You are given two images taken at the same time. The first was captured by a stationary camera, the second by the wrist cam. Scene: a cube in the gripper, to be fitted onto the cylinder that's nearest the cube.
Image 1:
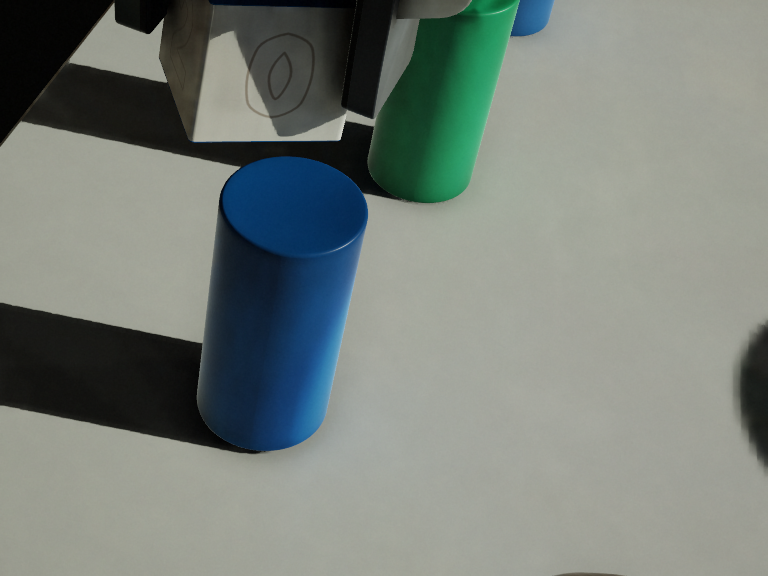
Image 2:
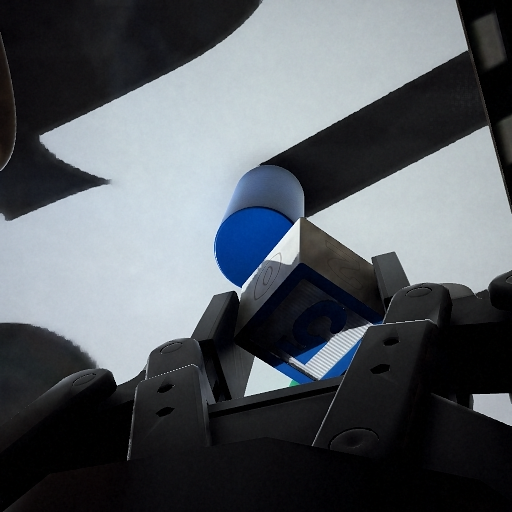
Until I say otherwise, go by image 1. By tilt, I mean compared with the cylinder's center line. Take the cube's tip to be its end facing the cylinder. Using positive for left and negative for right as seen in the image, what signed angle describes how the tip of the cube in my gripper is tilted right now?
2.7°
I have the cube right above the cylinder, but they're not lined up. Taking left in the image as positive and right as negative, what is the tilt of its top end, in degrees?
-2.7°
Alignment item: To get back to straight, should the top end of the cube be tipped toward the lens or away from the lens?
The top end should be tipped 4.5° toward the lens.
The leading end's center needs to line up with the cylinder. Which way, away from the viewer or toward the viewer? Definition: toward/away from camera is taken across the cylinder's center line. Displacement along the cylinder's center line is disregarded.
Toward
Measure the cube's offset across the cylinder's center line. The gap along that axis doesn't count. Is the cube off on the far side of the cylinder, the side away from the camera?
Yes
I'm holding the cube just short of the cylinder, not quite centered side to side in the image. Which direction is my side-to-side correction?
Rightward.
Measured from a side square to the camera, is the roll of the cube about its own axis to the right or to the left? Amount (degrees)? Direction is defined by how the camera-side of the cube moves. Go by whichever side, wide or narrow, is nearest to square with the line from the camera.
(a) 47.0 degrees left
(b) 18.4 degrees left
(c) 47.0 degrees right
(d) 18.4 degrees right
d
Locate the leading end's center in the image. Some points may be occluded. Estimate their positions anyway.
[248, 97]
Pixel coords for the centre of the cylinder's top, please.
[294, 203]
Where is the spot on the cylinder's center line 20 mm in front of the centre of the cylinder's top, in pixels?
[306, 124]
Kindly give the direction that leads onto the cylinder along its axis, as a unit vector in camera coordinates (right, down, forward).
[-0.15, 0.70, 0.70]
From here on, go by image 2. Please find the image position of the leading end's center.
[309, 278]
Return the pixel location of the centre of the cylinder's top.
[258, 250]
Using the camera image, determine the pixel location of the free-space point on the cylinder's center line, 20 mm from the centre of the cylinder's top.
[254, 274]
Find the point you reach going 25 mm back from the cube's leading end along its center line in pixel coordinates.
[311, 323]
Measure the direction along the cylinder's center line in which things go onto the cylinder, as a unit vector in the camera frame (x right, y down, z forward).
[0.07, -0.35, 0.93]
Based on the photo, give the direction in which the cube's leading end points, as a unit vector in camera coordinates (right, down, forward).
[0.06, -0.44, 0.90]
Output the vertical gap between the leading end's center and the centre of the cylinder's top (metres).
0.0151 m
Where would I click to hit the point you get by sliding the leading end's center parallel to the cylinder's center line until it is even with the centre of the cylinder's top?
[308, 260]
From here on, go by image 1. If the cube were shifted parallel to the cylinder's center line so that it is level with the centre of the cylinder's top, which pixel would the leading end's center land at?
[241, 156]
